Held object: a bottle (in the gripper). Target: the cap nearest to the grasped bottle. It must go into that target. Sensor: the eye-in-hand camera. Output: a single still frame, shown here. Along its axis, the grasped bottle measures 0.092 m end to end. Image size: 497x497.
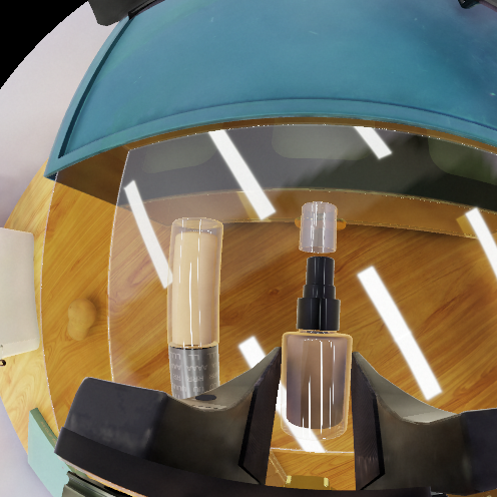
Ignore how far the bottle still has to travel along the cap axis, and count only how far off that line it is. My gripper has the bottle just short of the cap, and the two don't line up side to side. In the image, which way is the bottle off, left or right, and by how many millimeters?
Right, 1.9 mm
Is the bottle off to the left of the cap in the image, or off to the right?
It's off to the right.
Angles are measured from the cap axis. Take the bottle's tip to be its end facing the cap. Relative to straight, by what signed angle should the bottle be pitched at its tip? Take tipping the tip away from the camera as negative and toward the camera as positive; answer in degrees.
+4°
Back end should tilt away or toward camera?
away
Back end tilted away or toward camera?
toward
